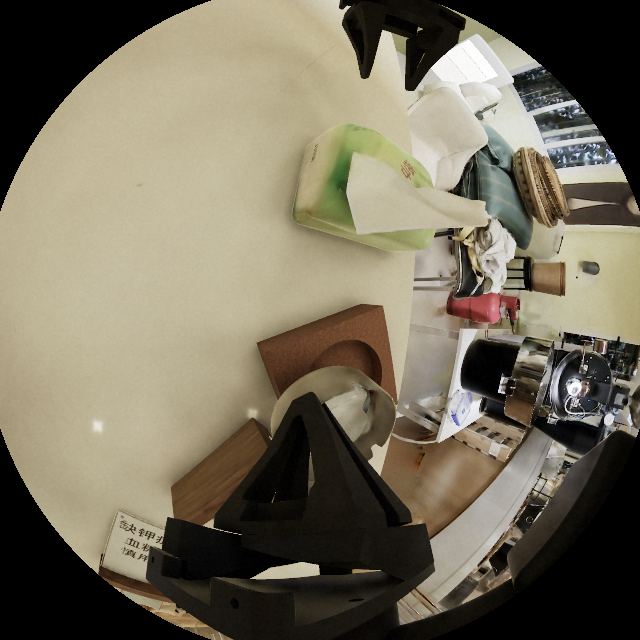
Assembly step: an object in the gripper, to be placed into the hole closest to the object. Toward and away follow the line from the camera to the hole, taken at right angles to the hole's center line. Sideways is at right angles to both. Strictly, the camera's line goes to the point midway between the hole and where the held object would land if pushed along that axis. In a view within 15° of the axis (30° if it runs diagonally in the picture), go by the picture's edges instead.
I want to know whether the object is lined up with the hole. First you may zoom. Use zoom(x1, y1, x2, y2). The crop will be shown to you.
zoom(120, 210, 430, 520)
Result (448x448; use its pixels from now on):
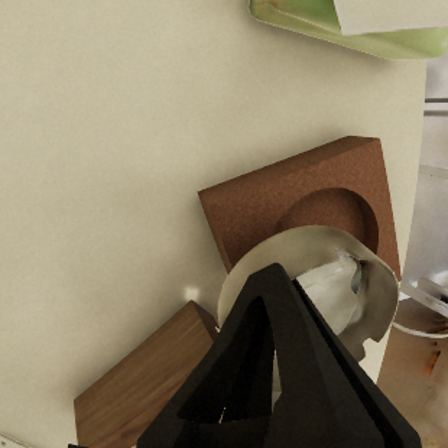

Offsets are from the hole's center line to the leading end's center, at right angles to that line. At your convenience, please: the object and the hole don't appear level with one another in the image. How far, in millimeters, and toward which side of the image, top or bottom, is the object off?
Toward the bottom, 28.2 mm

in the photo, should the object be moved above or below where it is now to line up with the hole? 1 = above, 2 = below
1

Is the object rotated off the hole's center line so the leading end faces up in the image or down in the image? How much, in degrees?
up, 9°

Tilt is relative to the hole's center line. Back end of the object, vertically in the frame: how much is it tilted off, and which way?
9°, down

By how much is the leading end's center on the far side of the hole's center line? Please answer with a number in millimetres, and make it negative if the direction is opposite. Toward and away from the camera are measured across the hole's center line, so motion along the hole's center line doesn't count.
-20.6

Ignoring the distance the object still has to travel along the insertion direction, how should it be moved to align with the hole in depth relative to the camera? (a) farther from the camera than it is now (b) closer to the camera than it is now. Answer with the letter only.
a

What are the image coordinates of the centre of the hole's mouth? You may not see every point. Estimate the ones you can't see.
(326, 253)

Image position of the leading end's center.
(296, 295)

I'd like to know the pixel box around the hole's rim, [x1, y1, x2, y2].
[263, 187, 378, 312]

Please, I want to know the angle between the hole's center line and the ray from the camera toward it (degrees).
39°

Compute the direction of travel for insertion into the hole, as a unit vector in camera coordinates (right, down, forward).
[-0.43, -0.11, 0.89]

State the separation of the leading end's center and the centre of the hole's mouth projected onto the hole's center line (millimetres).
28.0 mm

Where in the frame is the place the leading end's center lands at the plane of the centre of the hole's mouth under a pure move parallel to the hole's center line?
(274, 273)

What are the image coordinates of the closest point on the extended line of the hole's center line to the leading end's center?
(353, 271)
